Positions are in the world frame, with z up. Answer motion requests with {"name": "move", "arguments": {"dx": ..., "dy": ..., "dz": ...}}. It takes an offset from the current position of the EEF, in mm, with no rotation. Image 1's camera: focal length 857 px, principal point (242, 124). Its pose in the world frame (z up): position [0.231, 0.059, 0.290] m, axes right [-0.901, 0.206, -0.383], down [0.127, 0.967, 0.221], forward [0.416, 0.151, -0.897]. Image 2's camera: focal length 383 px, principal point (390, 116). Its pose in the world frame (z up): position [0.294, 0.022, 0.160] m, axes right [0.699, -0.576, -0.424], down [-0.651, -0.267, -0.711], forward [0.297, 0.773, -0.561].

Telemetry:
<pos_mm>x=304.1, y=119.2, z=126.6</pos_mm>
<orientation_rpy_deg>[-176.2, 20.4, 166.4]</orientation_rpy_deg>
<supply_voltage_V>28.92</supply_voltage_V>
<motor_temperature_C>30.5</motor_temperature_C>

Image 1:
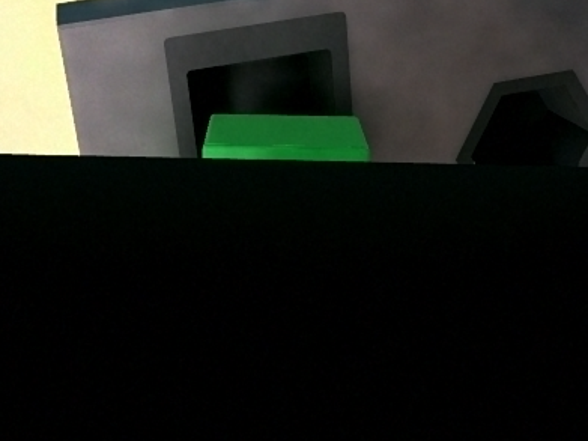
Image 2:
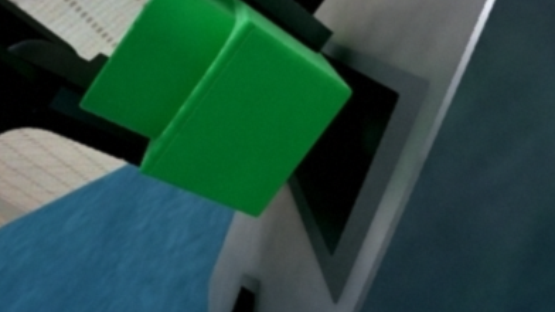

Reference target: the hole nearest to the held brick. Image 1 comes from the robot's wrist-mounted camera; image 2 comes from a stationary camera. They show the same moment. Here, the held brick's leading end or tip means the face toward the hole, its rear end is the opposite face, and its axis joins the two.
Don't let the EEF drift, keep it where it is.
{"name": "move", "arguments": {"dx": 0.0, "dy": 0.0, "dz": 0.0}}
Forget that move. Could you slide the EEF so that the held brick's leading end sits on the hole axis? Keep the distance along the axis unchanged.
{"name": "move", "arguments": {"dx": -2.8, "dy": -9.8, "dz": 0.5}}
